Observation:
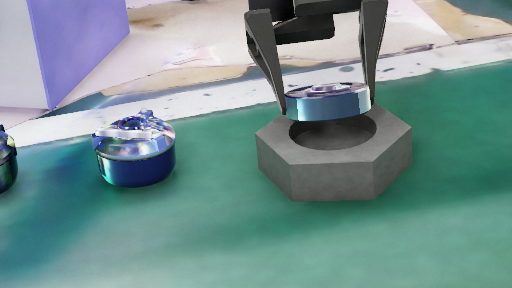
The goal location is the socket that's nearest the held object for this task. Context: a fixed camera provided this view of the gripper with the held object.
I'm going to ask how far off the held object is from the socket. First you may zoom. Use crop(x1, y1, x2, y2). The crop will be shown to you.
crop(270, 60, 430, 220)
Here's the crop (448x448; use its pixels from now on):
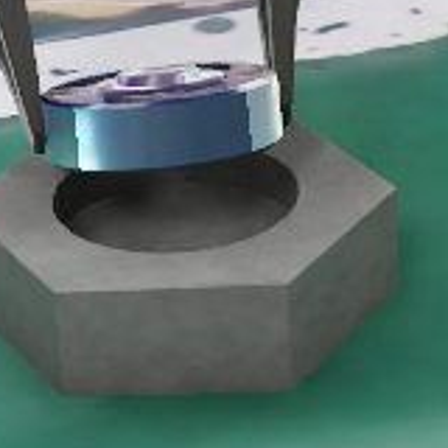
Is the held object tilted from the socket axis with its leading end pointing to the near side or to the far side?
Near side
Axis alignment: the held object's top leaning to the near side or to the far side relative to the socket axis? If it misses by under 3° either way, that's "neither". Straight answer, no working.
Far side
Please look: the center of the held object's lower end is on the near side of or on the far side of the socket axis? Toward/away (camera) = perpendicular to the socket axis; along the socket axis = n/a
Far side
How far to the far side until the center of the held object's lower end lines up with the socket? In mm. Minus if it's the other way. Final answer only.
-7
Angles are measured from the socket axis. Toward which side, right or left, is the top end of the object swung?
left
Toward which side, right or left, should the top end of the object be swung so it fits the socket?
right
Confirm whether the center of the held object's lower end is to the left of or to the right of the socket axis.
Left
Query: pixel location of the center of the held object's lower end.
[164, 150]
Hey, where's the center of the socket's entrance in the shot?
[175, 194]
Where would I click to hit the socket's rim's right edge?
[299, 186]
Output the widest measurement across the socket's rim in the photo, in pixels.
247 px
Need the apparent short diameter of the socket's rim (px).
112 px
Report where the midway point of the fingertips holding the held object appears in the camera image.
[162, 133]
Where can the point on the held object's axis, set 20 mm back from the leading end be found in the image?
[157, 79]
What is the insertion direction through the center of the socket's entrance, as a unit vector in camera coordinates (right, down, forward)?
[0.09, 0.88, 0.46]
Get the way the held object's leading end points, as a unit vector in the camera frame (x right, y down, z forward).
[0.11, 0.97, 0.20]
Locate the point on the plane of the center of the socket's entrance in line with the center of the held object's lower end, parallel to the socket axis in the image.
[166, 184]
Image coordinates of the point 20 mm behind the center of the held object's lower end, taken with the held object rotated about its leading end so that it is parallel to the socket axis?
[160, 85]
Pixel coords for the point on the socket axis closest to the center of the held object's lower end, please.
[173, 161]
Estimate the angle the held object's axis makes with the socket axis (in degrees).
16°
